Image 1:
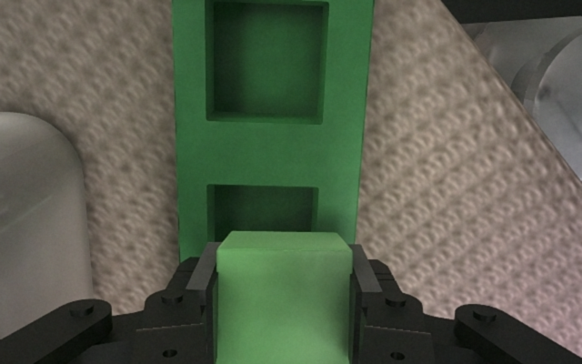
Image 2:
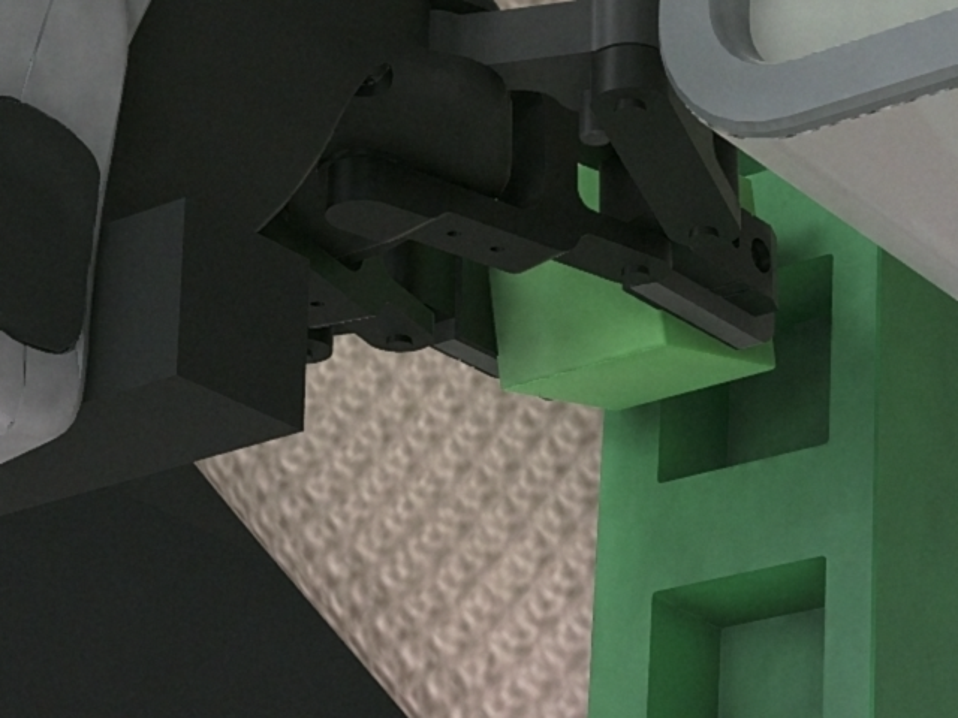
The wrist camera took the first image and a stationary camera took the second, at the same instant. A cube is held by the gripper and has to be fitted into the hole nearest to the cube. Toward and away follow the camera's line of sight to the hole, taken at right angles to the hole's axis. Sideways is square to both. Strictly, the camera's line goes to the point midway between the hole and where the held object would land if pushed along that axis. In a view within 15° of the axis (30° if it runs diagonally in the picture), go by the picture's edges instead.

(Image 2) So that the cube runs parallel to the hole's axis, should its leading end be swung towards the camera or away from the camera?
Towards
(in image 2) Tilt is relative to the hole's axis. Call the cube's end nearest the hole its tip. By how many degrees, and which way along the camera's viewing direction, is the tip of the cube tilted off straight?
10° away from the camera
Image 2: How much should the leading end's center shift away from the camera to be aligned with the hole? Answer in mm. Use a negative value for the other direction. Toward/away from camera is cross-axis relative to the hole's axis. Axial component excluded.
-14
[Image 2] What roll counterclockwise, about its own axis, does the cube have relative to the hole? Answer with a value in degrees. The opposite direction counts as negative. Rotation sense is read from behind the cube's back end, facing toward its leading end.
+1
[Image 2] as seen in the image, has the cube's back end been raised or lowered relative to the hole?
it's been lowered.
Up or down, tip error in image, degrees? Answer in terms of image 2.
Up 11°
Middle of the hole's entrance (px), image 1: (261, 237)
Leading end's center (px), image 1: (283, 284)
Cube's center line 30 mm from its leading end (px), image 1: (283, 310)
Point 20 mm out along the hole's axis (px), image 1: (260, 263)
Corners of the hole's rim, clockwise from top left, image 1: (206, 184), (319, 187), (313, 287), (207, 285)
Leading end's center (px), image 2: (683, 295)
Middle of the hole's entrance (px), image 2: (744, 369)
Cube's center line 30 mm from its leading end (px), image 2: (588, 274)
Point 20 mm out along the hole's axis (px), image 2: (680, 329)
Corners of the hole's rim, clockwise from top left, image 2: (665, 299), (833, 252), (828, 443), (657, 484)
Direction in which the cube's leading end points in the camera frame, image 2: [0.61, 0.11, 0.79]
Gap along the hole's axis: 9 mm
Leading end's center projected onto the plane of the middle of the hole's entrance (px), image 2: (712, 314)
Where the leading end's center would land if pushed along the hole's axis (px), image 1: (283, 272)
